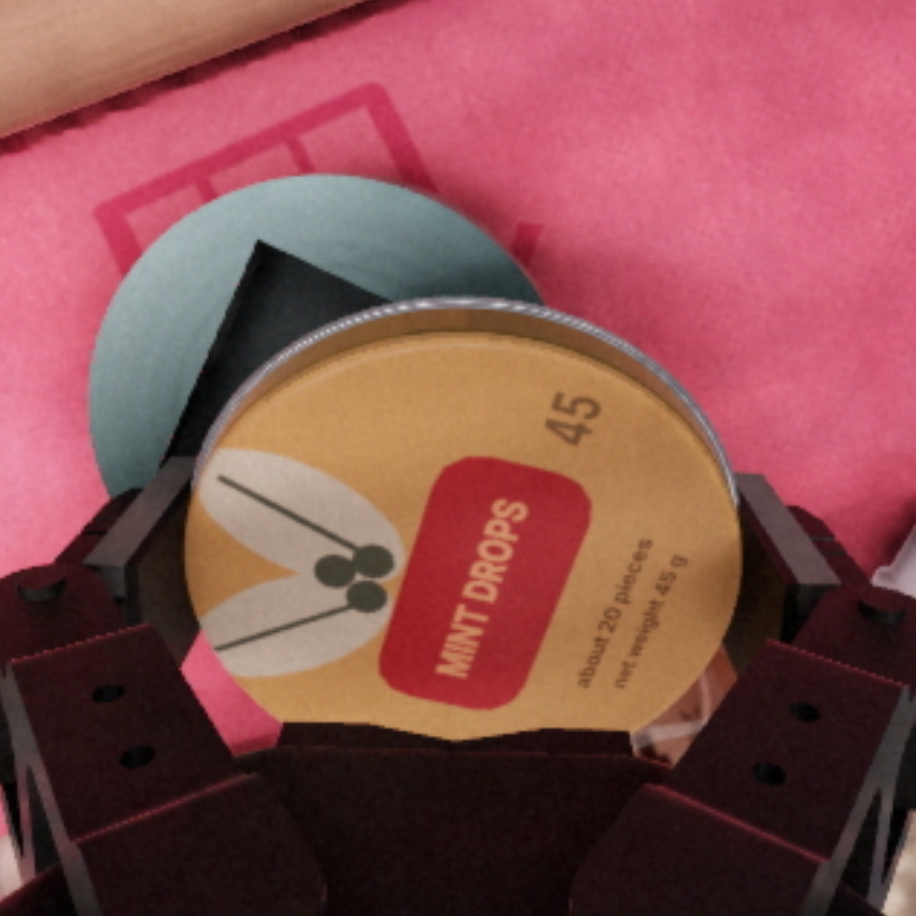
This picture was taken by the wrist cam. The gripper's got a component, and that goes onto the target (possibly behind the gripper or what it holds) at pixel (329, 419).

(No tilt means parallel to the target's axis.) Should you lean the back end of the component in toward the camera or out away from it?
toward

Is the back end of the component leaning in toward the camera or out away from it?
away

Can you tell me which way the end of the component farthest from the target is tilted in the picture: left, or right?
Right

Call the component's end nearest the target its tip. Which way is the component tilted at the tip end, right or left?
Left

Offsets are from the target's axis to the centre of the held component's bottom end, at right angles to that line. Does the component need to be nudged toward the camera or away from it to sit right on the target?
Toward it

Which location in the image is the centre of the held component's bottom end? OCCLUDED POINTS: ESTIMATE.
[463, 544]

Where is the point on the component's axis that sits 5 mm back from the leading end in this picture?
[463, 567]

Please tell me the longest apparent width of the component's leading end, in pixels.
550 px

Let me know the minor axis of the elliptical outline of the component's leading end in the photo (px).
444 px

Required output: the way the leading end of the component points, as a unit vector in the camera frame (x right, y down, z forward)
[0.01, -0.42, 0.91]

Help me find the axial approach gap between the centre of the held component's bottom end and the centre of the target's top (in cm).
1.18 cm

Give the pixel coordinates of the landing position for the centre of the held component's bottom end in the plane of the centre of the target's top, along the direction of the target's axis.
[465, 511]

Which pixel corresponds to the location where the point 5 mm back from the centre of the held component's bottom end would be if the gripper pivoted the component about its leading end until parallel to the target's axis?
[462, 559]
